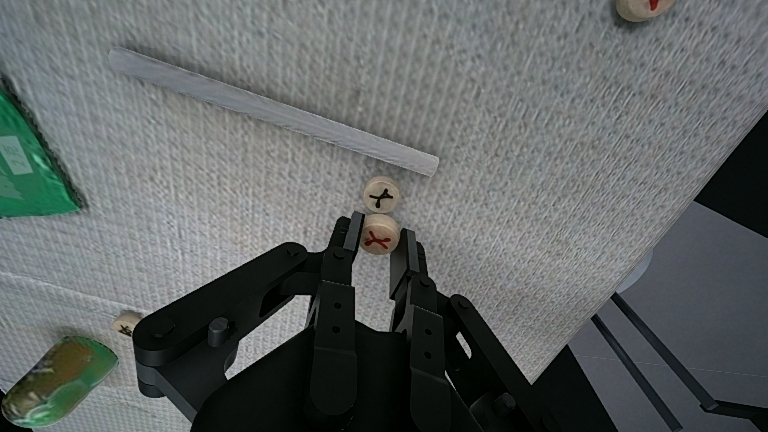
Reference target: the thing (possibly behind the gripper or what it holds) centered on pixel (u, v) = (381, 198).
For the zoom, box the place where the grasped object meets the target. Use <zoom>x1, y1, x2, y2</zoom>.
<zoom>330, 160, 440, 270</zoom>
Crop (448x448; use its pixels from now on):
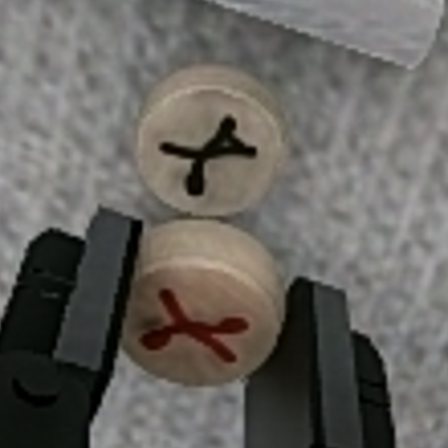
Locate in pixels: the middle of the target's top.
(209, 156)
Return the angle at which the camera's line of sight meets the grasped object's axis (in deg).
40
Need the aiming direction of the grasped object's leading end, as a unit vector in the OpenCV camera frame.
[0.08, -0.60, 0.80]
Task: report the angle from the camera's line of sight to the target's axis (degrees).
27
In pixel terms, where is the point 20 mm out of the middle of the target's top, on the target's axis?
(204, 218)
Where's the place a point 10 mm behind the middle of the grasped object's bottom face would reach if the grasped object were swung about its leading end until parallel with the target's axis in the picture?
(197, 318)
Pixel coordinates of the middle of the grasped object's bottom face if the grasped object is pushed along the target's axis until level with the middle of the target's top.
(207, 202)
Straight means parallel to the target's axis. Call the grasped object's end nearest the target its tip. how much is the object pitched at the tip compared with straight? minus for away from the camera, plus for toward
+7°
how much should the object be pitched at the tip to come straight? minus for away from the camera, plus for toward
-7°
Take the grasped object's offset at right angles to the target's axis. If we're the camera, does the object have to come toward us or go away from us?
toward us
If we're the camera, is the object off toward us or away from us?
away from us
